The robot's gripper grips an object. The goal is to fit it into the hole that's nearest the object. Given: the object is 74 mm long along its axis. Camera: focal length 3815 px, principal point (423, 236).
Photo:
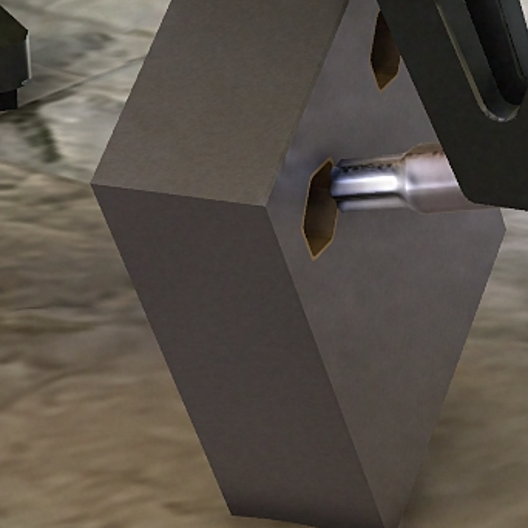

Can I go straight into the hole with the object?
Not yet. Swing the object's tail end 11.1° down in the image and 4.8° farther from the camera, pivoting on its leading end. Shift the object 4 mm down in the image and 3 mm closer to the camera. Then guide it straight in.
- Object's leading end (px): (338, 186)
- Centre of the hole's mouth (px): (321, 208)
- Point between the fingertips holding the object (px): (521, 187)
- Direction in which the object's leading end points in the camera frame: [-0.91, 0.07, 0.41]
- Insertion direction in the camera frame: [-0.93, -0.12, 0.33]
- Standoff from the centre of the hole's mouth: 1 mm
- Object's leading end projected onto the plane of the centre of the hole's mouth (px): (332, 185)
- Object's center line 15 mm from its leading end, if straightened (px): (430, 197)
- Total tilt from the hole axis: 12.1°
